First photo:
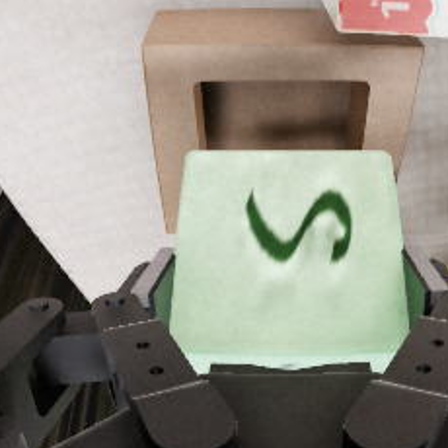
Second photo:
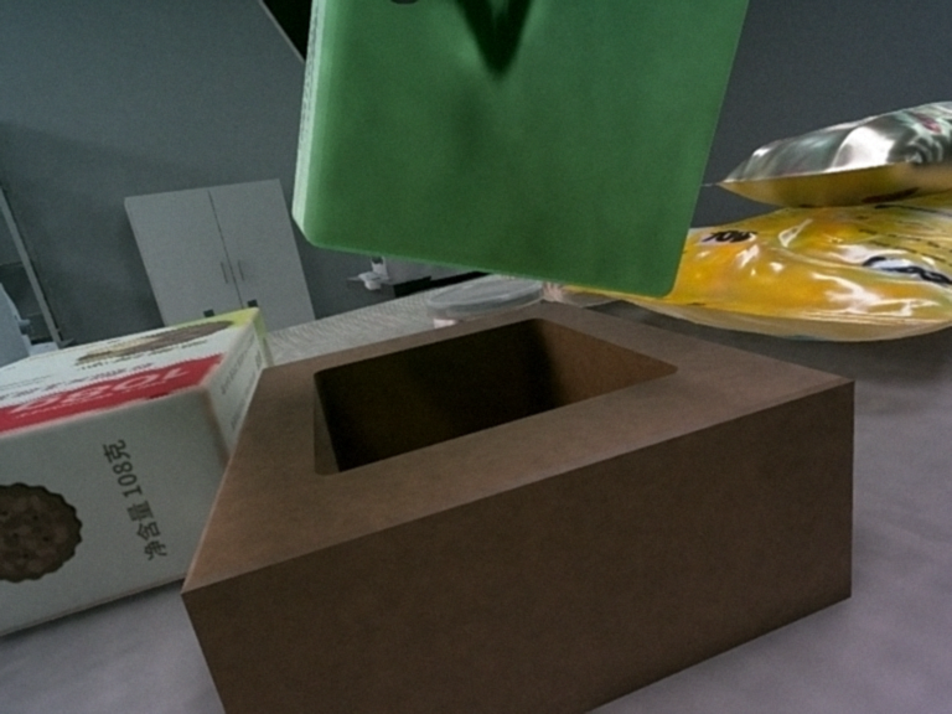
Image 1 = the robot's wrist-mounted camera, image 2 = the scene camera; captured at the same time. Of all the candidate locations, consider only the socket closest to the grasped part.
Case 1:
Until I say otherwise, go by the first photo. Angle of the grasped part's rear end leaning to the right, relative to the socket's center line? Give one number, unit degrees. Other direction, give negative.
-6
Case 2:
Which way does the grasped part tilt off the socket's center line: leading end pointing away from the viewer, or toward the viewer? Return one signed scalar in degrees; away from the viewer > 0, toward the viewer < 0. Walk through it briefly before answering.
If it were straight, the grasped part would be seen about 42° from end-on
It's seen about 61° from end-on
Its rear end leans 61 - 42 = 19° away from the viewer, so its leading end points toward the viewer
Answer: -19
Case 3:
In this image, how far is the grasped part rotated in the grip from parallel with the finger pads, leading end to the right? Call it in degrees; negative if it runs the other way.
0
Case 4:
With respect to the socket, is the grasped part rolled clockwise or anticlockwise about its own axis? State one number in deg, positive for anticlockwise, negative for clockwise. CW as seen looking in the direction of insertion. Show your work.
Across its leading end, its midline runs from (199, 196) to (378, 196)
Matched to the socket, that would run from (199, 194) to (377, 199)
So it's rolled about 3° anticlockwise
Answer: 3
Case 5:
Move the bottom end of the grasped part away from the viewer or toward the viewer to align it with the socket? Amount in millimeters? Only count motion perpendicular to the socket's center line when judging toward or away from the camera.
Toward, 3.2 mm
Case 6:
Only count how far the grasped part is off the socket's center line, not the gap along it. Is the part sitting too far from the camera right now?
Yes
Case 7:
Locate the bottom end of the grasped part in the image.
(289, 197)
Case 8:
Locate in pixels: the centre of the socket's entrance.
(282, 151)
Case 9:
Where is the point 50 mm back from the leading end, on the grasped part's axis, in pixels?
(290, 320)
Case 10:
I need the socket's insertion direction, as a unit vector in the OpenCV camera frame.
[-0.07, -0.59, 0.80]
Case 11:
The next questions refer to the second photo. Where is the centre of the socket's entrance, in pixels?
(463, 371)
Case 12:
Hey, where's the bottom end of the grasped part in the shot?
(455, 256)
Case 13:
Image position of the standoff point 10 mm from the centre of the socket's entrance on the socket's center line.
(456, 330)
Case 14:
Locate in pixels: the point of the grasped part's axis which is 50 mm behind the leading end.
(495, 12)
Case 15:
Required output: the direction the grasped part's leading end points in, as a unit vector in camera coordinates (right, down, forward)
[-0.18, 0.96, 0.23]
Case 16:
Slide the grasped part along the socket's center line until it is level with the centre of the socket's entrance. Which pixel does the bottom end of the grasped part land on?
(475, 367)
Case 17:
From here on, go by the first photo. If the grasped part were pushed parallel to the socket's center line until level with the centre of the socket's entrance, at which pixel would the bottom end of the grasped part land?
(283, 157)
